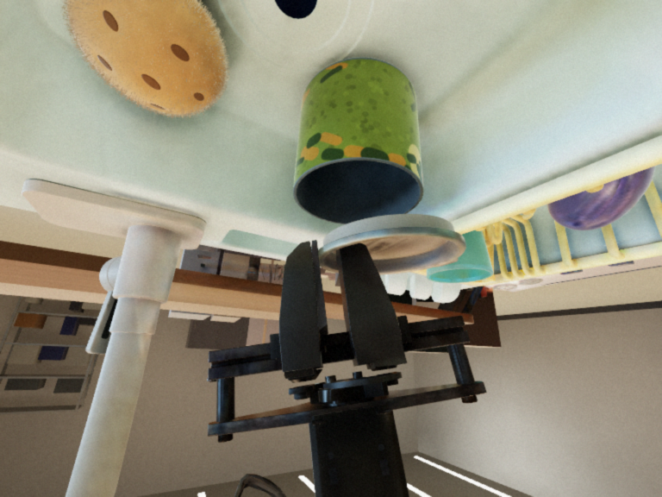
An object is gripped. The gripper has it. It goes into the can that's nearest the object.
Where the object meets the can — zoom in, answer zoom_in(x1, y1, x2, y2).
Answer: zoom_in(180, 10, 550, 380)
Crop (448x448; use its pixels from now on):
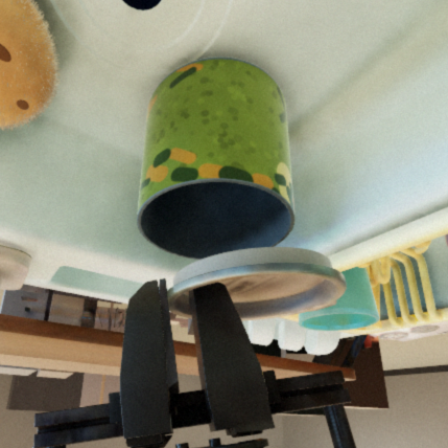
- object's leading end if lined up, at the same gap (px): (213,280)
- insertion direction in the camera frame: [0.04, -0.94, 0.34]
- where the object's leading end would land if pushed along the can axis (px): (249,225)
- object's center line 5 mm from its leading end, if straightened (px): (251,291)
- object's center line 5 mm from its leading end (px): (252,291)
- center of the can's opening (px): (214,228)
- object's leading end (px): (250,278)
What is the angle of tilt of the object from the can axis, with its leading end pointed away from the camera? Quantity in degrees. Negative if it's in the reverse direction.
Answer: -3
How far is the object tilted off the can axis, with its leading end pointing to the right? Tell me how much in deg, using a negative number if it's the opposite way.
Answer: -5
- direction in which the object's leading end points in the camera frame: [-0.05, -0.95, 0.30]
